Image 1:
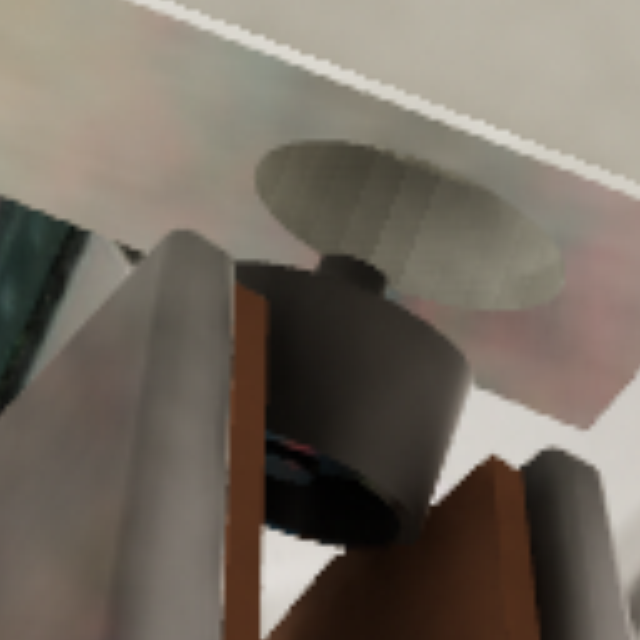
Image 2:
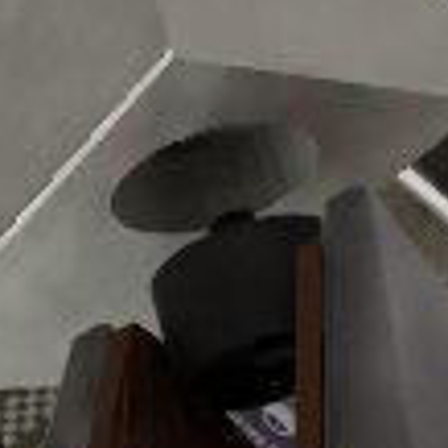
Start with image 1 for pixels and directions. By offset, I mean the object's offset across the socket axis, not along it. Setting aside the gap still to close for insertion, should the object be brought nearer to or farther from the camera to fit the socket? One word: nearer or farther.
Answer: nearer

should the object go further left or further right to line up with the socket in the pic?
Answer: further right

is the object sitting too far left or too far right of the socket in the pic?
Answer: too far left
